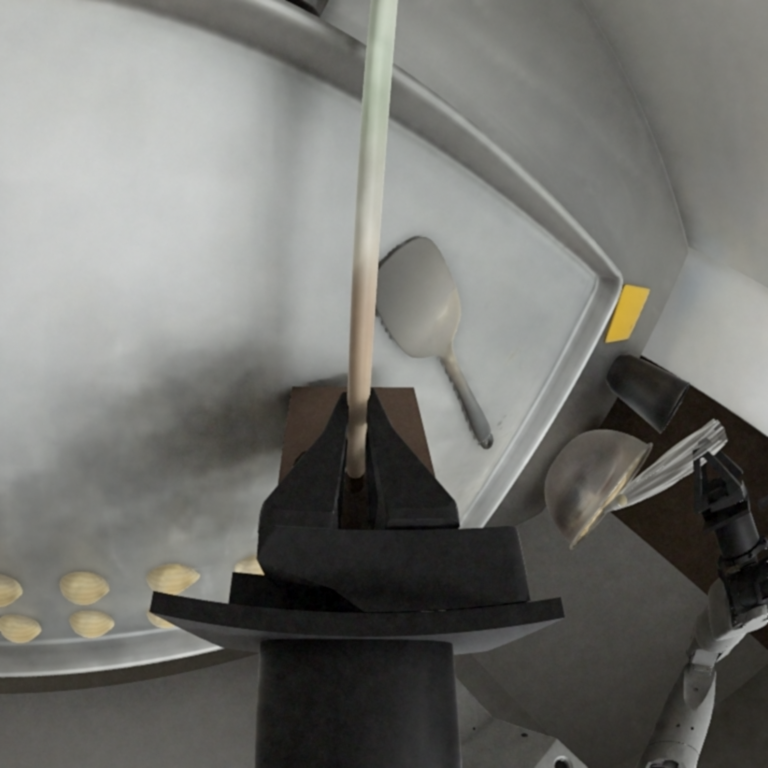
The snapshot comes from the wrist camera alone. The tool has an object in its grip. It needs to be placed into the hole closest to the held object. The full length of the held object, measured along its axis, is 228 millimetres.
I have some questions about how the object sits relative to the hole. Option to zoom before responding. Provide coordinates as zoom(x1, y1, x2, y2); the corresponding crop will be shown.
zoom(210, 240, 490, 520)
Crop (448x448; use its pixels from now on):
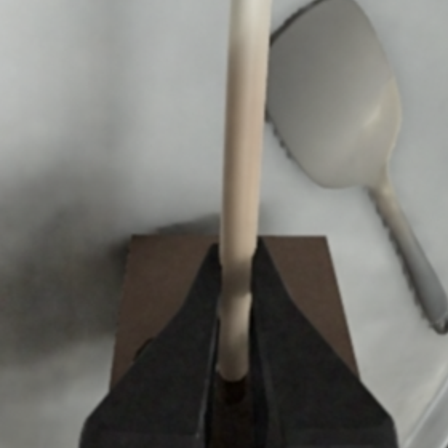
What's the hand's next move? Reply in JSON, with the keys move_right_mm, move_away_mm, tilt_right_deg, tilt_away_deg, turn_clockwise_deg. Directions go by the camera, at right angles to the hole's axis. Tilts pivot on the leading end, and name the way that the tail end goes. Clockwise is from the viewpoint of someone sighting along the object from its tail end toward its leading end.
{"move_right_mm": 0.2, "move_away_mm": -0.2, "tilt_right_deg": 0, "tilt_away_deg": -8, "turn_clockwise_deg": 0}
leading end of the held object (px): [233, 366]
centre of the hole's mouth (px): [233, 369]
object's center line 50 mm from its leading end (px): [239, 207]
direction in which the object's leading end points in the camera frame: [-0.07, 0.88, 0.47]
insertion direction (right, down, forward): [-0.07, 0.81, 0.58]
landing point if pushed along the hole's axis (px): [233, 369]
